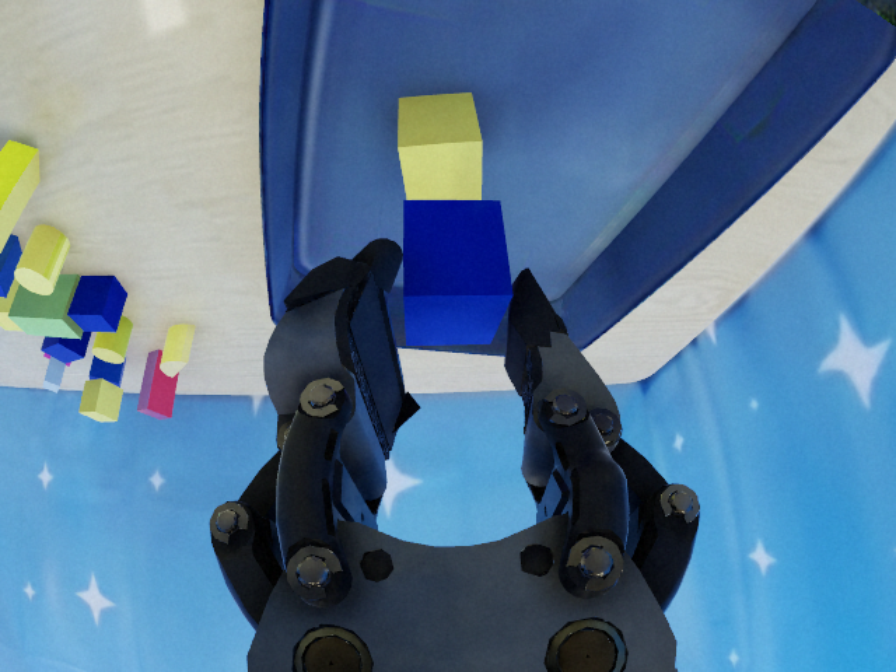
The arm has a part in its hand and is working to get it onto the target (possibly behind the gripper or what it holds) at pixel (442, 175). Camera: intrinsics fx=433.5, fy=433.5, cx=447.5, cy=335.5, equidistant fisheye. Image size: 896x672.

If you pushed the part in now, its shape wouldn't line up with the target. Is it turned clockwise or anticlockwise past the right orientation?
It's turned clockwise past it.

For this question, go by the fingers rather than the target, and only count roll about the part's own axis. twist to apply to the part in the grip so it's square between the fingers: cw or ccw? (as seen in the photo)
ccw

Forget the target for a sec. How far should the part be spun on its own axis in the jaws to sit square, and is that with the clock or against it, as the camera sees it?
7 degrees against the clock

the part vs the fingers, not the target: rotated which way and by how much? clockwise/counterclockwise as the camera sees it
clockwise, 7°

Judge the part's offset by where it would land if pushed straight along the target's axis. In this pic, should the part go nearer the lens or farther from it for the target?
Nearer

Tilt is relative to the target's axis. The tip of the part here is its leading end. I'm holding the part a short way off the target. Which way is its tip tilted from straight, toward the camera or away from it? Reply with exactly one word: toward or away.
toward

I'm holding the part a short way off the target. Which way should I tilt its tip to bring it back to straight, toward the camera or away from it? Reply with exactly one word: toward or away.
away

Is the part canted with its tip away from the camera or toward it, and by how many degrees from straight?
Tip toward the camera, 6°
